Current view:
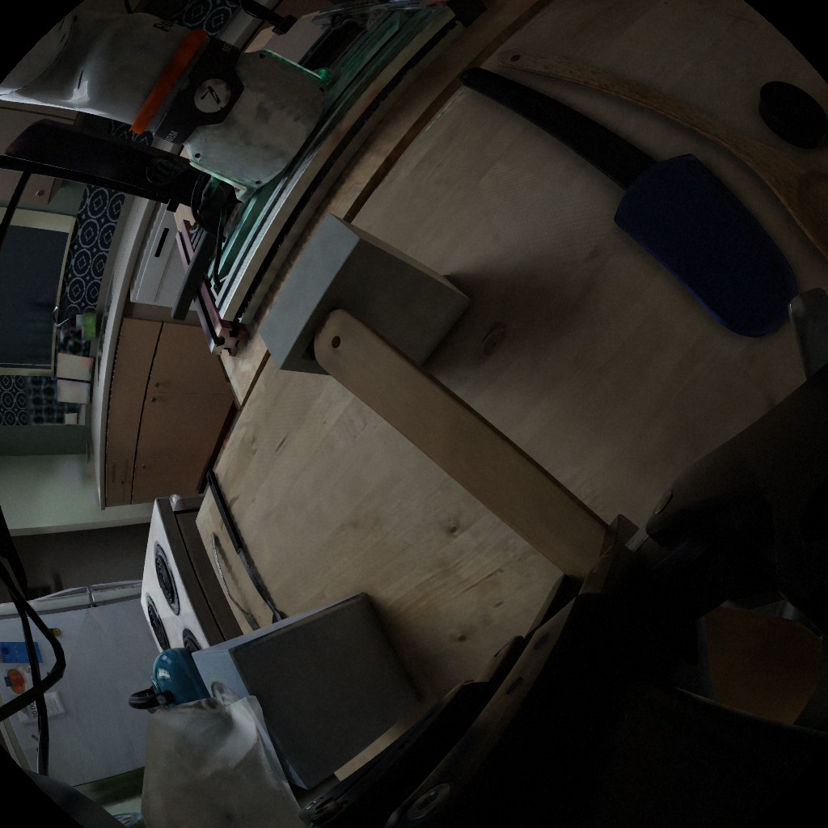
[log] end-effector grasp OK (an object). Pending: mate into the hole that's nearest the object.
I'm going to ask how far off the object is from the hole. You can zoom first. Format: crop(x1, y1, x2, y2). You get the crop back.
crop(200, 270, 530, 600)
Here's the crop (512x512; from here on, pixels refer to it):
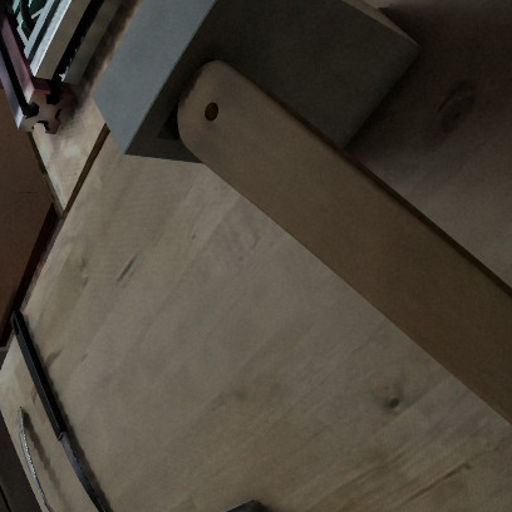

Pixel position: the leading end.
(190, 89)

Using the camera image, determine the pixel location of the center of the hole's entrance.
(190, 100)

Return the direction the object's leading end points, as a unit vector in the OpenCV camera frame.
[-0.68, -0.58, 0.45]

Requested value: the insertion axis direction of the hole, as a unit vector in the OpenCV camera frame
[-0.57, -0.71, 0.42]

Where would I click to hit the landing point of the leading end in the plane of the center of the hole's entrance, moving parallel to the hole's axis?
(189, 88)

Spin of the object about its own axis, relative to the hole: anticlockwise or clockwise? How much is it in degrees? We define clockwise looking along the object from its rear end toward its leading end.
Anticlockwise, 1°

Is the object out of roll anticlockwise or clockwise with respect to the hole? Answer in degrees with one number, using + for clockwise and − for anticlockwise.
-1

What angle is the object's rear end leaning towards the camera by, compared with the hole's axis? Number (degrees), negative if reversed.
3

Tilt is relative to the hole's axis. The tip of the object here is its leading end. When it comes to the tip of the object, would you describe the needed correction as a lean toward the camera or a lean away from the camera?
Toward

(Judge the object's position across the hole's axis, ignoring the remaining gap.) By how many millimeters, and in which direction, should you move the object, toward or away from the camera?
5 mm away from the camera

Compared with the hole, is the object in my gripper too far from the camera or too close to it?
It's too close to the camera.

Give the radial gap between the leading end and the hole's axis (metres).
0.005 m
